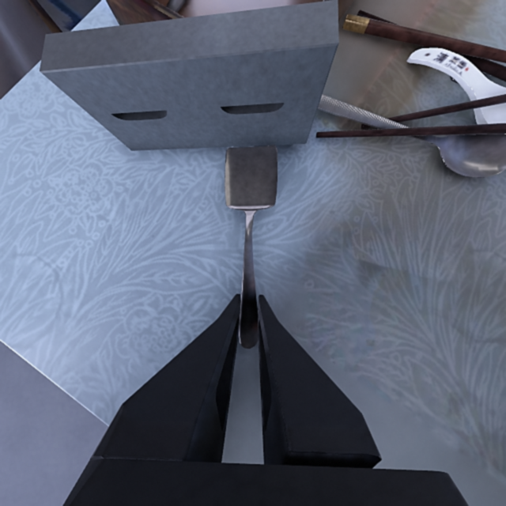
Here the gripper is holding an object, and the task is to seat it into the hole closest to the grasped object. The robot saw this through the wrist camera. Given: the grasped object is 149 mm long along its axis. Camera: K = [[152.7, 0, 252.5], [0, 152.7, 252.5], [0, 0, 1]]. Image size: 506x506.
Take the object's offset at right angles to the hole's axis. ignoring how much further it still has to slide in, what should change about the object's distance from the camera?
make it closer
